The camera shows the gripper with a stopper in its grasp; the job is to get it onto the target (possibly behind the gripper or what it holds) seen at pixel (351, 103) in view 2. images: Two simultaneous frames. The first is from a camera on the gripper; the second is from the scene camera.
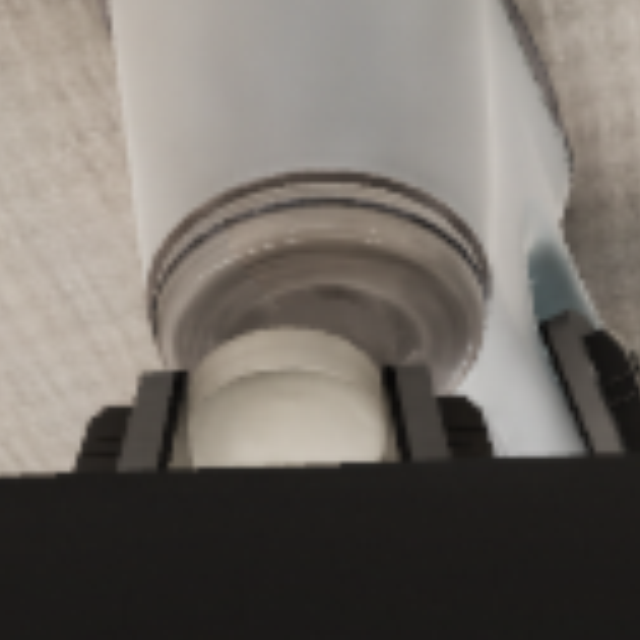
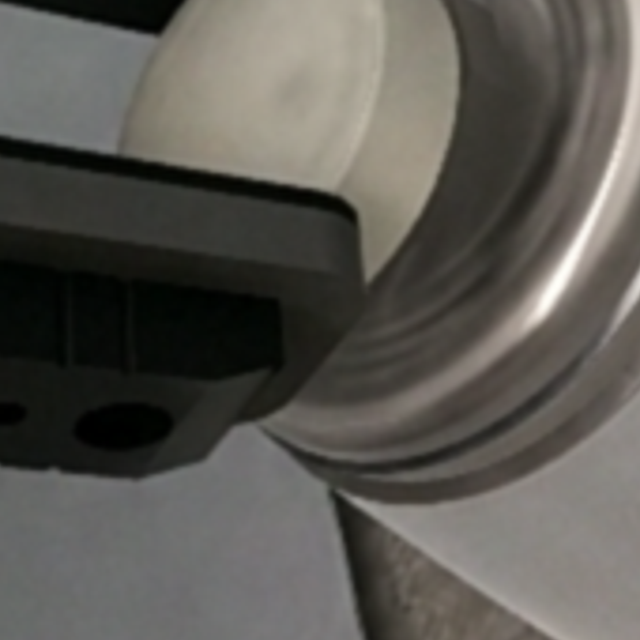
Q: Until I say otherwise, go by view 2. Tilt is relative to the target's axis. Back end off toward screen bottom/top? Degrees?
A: Toward screen bottom, 4°

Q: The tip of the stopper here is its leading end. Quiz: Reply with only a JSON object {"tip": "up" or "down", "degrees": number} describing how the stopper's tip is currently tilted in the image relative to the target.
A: {"tip": "up", "degrees": 4}

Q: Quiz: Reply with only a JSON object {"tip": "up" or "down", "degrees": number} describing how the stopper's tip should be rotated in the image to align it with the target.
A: {"tip": "down", "degrees": 4}

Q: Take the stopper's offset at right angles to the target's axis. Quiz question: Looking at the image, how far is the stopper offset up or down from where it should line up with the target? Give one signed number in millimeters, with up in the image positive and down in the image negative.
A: -4.1 mm

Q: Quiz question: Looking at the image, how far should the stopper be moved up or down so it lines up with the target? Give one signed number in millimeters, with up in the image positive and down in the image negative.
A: +4.1 mm

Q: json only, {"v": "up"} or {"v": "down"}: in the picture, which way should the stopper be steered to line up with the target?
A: {"v": "up"}

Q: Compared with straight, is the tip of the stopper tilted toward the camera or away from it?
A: The tip is tilted 3° toward the camera.

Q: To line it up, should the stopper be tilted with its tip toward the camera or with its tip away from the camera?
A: Tilt it 3° with its tip away from the camera.

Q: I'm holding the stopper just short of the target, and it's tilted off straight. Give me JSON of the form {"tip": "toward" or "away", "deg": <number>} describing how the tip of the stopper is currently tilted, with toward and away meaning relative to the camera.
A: {"tip": "toward", "deg": 3}

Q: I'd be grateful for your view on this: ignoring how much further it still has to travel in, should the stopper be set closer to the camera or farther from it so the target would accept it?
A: farther
